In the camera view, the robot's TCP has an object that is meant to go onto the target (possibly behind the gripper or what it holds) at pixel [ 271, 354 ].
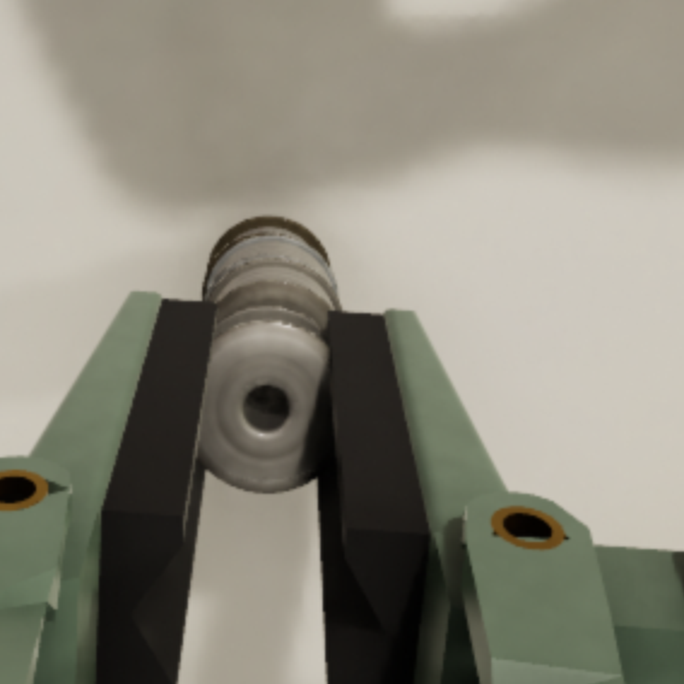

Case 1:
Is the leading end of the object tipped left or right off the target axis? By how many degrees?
0.8° left
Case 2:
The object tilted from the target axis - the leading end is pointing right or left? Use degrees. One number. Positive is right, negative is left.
-0.8
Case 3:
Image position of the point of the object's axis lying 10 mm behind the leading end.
(266, 404)
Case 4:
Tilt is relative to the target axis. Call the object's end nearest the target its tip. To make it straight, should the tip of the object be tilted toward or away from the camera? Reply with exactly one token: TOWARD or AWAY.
TOWARD
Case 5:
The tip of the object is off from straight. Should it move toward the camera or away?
toward
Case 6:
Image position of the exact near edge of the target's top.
(276, 282)
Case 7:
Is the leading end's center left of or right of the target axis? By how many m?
0.000 m
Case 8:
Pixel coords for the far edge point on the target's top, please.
(267, 425)
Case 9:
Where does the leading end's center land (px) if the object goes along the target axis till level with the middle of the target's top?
(268, 358)
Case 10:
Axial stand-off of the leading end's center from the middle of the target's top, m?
0.009 m
